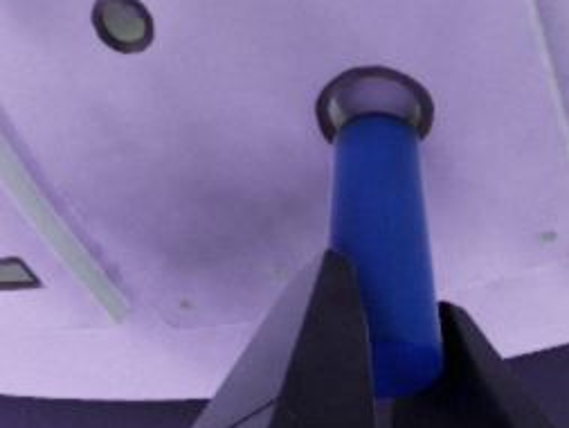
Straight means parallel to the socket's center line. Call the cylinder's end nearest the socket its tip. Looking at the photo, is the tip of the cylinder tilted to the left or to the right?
To the left.

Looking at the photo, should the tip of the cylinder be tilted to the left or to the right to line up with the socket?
To the right.

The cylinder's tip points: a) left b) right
a

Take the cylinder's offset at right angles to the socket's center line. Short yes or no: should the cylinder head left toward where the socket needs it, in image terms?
Yes

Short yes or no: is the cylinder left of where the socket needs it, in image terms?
No

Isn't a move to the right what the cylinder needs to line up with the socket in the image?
No

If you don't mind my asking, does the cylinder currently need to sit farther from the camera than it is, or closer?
closer

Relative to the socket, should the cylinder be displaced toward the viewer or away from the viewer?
Toward the viewer
